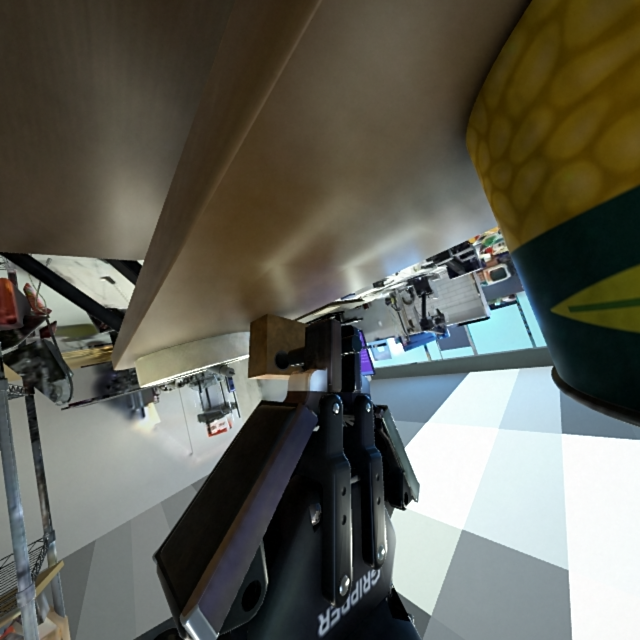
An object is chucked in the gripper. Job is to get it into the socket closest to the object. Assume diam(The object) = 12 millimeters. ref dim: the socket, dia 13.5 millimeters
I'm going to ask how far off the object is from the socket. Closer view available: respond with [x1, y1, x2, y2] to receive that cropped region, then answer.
[230, 310, 330, 410]
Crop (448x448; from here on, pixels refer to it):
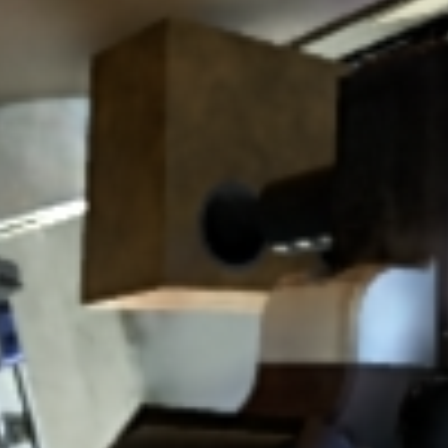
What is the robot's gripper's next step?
Tilt the object's tail end 4° away from the camera, pivoting on its leading end. Move the object 8 mm away from the camera. Then guide it straight in.
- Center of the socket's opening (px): [235, 226]
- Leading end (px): [286, 214]
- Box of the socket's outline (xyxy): [203, 187, 266, 265]
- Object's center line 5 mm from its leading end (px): [306, 210]
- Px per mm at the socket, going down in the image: 5.8
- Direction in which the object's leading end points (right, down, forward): [-0.69, 0.25, 0.68]
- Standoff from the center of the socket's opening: 22 mm
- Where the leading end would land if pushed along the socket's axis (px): [201, 237]
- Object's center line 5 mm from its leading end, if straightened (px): [308, 208]
